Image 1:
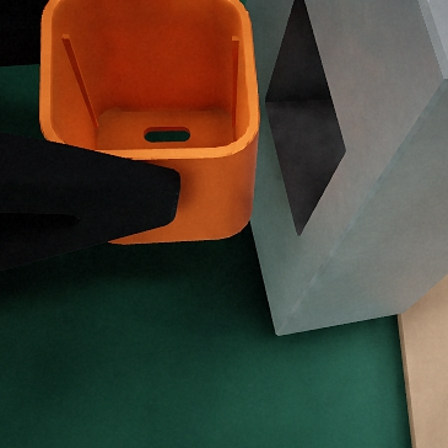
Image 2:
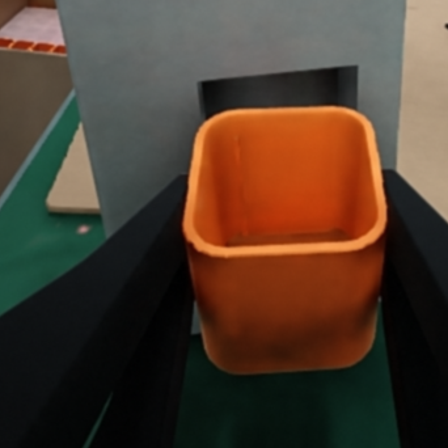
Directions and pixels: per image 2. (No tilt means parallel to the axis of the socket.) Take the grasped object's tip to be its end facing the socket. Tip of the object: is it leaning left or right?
Right.
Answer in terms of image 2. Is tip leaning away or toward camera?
toward
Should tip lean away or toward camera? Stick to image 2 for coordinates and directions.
away
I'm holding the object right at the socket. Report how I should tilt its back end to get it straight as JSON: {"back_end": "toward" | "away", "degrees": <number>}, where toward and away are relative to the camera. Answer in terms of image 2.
{"back_end": "toward", "degrees": 5.5}
